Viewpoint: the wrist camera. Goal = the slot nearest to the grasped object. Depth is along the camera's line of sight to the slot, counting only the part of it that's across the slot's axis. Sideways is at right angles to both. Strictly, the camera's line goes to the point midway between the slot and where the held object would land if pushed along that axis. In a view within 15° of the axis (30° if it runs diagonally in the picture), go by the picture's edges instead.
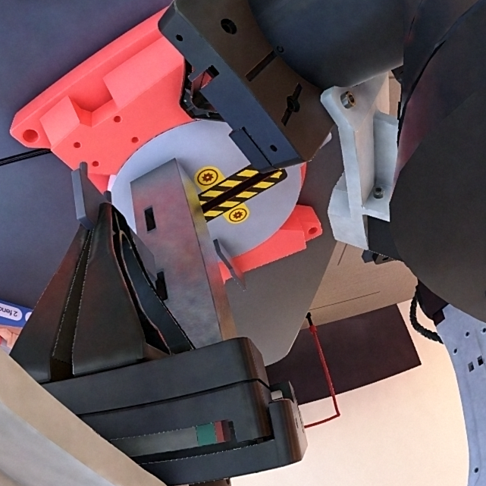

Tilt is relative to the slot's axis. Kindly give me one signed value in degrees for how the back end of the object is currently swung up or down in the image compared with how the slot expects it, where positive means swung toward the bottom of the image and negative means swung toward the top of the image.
-3°

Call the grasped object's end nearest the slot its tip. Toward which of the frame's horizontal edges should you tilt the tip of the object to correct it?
Toward the top edge

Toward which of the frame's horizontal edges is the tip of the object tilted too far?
Toward the bottom edge

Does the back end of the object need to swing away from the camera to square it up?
Yes

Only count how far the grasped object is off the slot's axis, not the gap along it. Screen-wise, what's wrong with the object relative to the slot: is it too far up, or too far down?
It's too far up on the screen.
